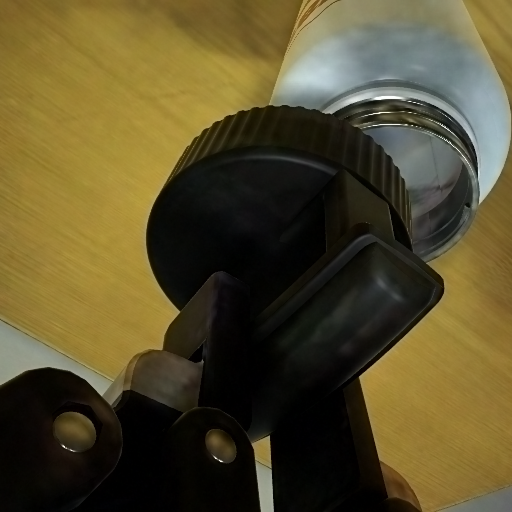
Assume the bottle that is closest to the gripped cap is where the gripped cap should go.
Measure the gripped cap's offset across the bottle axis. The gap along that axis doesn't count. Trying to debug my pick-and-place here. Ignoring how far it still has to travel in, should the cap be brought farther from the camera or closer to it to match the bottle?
Farther
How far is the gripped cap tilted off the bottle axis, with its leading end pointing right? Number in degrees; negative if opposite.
1
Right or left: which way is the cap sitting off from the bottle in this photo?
left
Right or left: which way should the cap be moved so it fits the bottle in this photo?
right
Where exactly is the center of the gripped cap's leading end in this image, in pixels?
(286, 216)
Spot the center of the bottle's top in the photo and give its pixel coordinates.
(384, 204)
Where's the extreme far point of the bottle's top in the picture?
(375, 272)
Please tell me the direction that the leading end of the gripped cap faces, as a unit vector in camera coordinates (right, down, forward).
[0.18, -0.64, 0.74]
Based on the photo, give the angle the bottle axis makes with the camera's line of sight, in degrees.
34°
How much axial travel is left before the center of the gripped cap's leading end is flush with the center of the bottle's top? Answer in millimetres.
26.9 mm
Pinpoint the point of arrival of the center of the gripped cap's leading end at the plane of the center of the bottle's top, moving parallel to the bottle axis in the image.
(296, 168)
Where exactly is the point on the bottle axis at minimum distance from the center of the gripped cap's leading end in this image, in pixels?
(386, 257)
